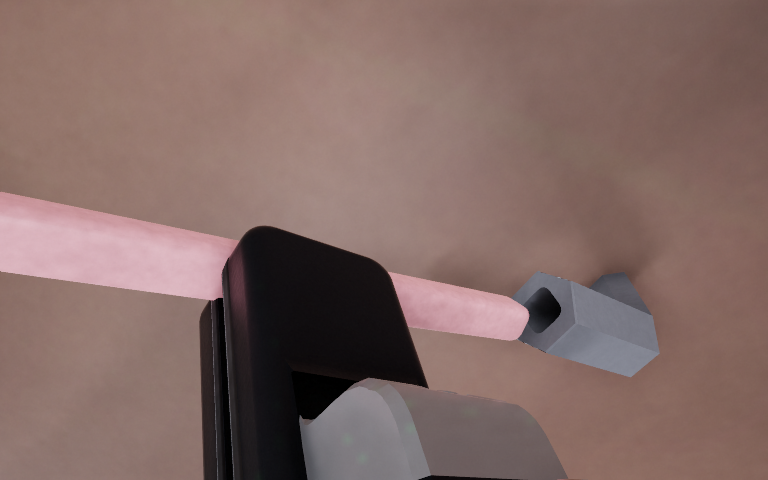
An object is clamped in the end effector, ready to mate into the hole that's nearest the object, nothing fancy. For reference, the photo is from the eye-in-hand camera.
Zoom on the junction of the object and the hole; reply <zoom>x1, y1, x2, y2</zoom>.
<zoom>410, 250, 580, 420</zoom>
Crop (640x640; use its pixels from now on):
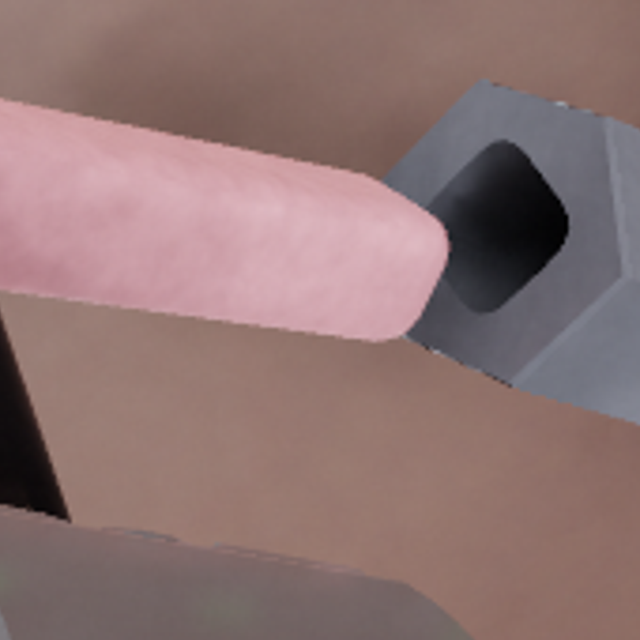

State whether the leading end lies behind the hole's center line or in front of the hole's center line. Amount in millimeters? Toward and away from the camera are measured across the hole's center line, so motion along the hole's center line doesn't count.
0.4 mm behind

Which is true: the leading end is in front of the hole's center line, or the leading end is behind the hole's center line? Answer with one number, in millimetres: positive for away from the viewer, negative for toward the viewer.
0.4

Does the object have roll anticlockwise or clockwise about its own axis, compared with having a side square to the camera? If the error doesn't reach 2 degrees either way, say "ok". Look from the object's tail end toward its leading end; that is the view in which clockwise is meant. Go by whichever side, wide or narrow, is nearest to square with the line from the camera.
clockwise

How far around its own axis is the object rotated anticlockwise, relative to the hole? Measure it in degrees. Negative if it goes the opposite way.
20

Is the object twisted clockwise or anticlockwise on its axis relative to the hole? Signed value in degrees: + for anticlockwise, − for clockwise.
20

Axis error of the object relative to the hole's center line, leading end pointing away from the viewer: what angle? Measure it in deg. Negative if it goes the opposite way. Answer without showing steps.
5

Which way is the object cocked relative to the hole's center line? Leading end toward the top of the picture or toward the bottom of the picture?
up

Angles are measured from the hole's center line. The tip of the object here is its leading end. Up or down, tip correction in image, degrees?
Down 5°

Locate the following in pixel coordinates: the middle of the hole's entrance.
[492, 226]

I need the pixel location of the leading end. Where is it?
[398, 261]

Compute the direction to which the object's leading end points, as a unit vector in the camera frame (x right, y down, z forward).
[0.75, 0.20, 0.63]

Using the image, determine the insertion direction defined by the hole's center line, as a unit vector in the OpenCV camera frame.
[0.78, 0.29, 0.56]

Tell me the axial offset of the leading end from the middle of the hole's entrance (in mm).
6.0

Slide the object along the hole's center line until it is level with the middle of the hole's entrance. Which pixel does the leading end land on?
[467, 284]
